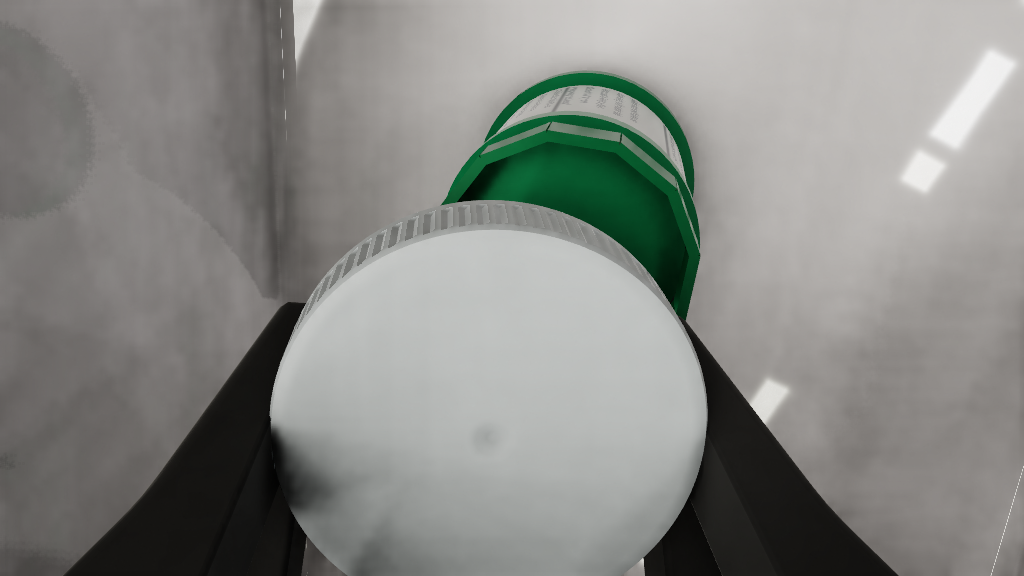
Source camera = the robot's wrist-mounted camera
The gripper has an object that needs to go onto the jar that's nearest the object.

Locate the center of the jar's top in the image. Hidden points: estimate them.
(561,265)

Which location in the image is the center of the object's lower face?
(488,396)

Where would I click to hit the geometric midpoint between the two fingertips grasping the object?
(482,338)

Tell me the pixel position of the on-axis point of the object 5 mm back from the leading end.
(490,419)

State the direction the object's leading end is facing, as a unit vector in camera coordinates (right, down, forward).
[-0.06, -0.32, 0.94]

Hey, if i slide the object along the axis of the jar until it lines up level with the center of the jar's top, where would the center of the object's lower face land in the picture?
(524,297)

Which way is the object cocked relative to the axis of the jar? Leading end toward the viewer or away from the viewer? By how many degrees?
5° away

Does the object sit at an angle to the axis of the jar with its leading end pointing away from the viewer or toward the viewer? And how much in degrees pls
5° away

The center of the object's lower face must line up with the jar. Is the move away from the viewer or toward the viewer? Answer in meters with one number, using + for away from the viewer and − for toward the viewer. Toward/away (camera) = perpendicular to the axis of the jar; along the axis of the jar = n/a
-0.006

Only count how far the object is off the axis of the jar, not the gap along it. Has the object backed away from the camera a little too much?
Yes

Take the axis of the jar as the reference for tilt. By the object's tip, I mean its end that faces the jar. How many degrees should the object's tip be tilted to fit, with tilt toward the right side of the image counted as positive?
11°

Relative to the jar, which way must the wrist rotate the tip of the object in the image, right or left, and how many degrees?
Right, 11 degrees
